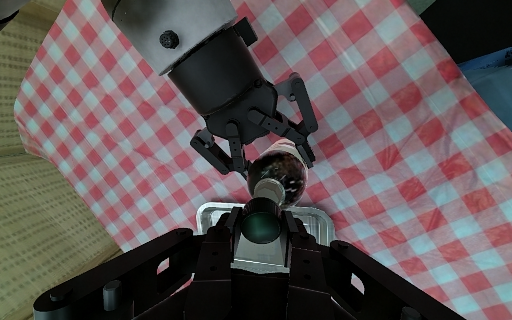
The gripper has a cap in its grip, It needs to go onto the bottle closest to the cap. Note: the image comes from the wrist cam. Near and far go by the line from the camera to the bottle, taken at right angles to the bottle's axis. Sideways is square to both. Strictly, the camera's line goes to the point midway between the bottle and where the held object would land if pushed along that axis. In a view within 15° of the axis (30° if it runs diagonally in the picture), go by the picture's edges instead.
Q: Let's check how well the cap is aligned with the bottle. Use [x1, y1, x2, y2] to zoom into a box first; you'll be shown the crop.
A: [220, 140, 320, 240]
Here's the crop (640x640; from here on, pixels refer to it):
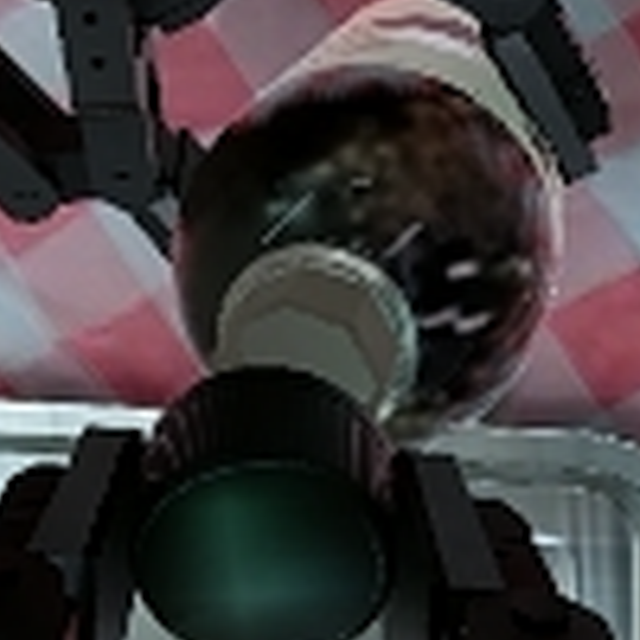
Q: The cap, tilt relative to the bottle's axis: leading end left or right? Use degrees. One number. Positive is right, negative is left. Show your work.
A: Leading end at [267, 470]
10 mm back along its center line: [264, 525]
If it were straight, that would be at [247, 512]
The difference has a component of 21.2 px right
At about 8.99 px/mm, that's 21.2 / 8.99 = 2.4 mm
Its rear end leans asin(2.4 / 10) = 14° that way, so its leading end points left
Answer: -14
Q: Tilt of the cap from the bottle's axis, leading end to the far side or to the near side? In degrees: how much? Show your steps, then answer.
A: Leading end at [267, 470]
10 mm back along its center line: [264, 525]
If it were straight, that would be at [247, 512]
The difference has a component of 4.9 px to the far side
At about 7.75 px/mm, that's 4.9 / 7.75 = 0.6 mm
Its rear end leans asin(0.6 / 10) = 3° that way, so its leading end points to the near side
Answer: 3 degrees to the near side
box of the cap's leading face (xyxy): [144, 363, 392, 570]
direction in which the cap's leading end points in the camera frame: [0.06, -0.37, 0.93]
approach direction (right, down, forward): [0.25, -0.22, 0.94]
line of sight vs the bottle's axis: 27 degrees
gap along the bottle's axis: 16.8 mm
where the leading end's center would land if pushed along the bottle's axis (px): [296, 411]
